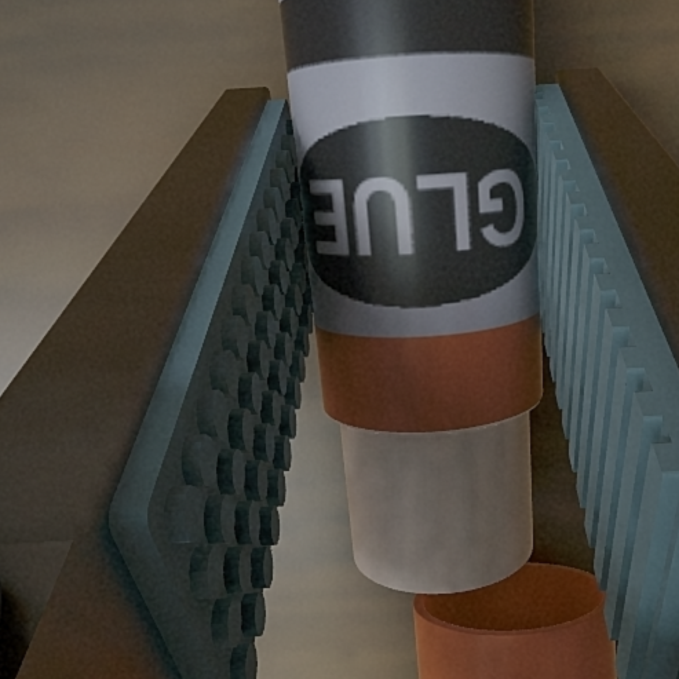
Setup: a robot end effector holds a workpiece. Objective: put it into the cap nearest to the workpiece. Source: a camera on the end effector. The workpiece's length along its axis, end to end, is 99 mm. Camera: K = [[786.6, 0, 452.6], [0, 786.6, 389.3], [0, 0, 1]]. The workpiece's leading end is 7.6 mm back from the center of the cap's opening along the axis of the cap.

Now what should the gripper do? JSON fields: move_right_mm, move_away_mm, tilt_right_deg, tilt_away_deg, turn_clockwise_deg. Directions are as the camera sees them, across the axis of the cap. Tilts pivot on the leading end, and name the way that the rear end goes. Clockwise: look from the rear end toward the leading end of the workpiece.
{"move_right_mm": 8.5, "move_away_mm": 2.0, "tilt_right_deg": -1, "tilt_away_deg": 11, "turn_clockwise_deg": 0}
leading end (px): (443, 546)
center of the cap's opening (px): (512, 594)
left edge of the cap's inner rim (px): (422, 599)
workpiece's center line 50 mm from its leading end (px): (415, 136)
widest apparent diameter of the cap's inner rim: 178 px
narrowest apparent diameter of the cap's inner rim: 63 px
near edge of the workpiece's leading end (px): (442, 594)
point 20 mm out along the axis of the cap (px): (502, 443)
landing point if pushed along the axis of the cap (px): (447, 603)
